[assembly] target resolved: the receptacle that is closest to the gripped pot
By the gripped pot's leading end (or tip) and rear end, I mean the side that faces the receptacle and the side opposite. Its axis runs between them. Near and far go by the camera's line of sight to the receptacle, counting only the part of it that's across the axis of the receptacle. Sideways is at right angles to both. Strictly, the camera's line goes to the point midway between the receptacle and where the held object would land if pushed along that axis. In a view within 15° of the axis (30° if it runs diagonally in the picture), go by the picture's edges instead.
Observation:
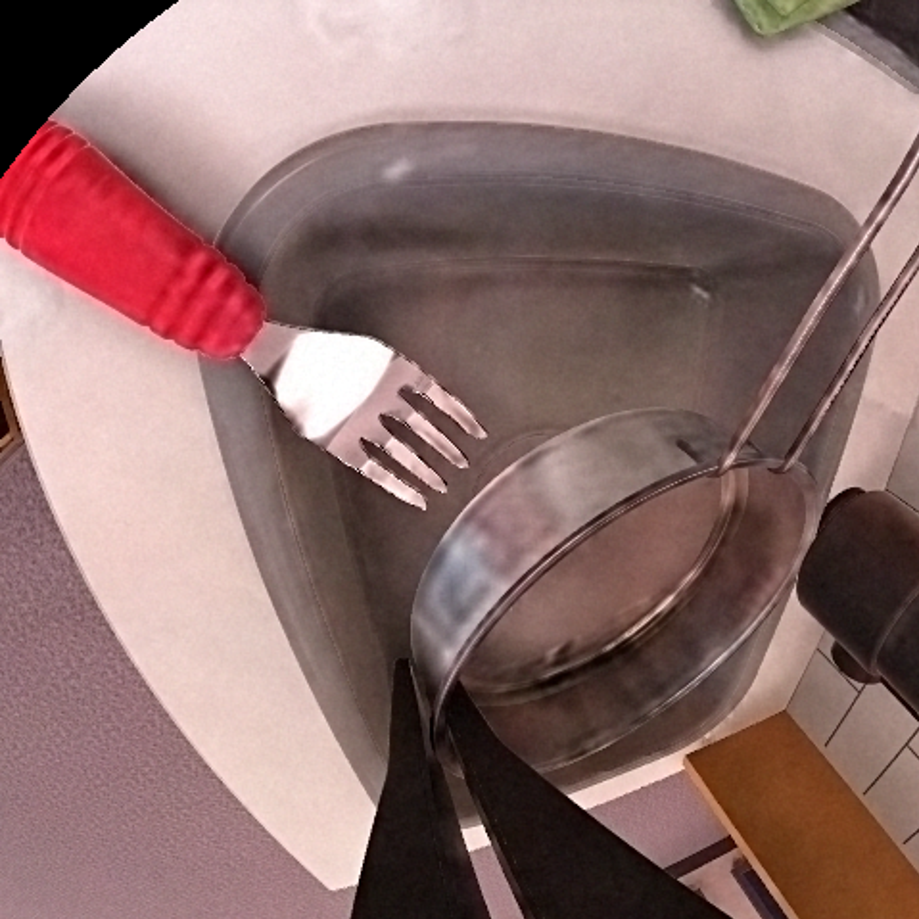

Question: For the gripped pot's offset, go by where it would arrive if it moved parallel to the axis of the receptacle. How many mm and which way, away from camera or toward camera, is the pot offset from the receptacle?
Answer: 28.0 mm toward the camera.
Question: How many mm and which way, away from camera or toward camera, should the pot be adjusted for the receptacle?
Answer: 28.0 mm away from the camera.
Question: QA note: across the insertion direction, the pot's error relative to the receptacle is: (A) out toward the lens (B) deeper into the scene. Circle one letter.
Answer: A
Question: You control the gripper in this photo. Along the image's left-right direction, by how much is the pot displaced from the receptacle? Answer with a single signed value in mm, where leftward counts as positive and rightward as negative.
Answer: +1.0 mm
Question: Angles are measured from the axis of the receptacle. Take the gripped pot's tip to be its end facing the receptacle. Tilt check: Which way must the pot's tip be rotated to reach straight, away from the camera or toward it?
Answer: The tip must be rotated 14° away from the camera.
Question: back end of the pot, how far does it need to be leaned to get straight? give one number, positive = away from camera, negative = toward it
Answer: -14°
